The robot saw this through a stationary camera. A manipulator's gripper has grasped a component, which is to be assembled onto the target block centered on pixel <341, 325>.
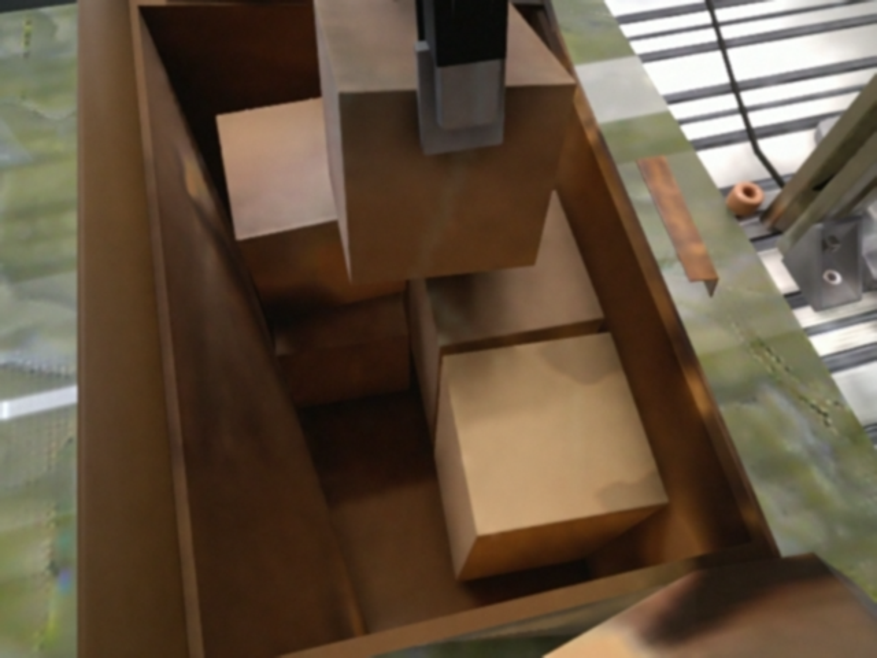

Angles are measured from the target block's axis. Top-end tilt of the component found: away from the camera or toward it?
The top end is tilted 15° away from the camera.
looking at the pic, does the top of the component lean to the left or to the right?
right
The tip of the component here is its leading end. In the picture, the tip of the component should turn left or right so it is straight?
right
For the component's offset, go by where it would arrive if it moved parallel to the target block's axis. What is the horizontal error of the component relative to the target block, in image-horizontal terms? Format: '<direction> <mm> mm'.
right 34.3 mm
